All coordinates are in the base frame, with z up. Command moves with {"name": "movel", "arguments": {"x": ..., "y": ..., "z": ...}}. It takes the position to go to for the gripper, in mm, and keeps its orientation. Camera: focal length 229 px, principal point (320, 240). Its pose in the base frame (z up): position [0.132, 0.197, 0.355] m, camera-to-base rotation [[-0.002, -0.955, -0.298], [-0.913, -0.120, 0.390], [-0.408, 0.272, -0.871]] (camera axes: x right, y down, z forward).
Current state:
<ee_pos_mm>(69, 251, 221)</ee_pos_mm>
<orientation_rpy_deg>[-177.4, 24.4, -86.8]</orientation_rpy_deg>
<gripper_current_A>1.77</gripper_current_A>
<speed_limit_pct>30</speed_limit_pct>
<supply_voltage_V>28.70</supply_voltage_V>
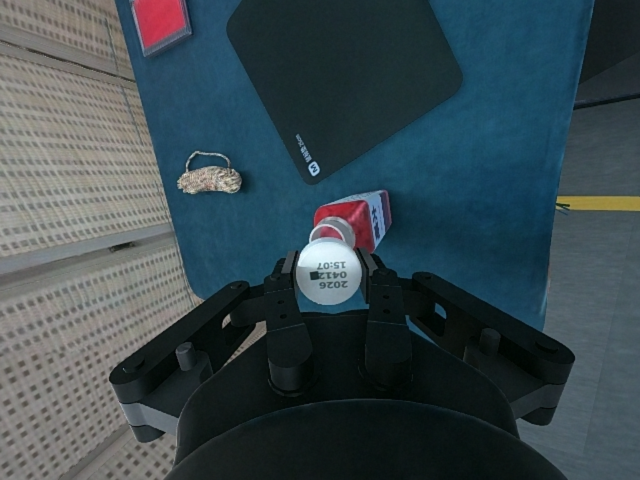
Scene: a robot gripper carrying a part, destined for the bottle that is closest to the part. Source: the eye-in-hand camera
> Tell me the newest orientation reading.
[-177.4, 24.4, -86.8]
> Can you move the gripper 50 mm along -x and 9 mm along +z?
{"name": "movel", "arguments": {"x": 19, "y": 251, "z": 230}}
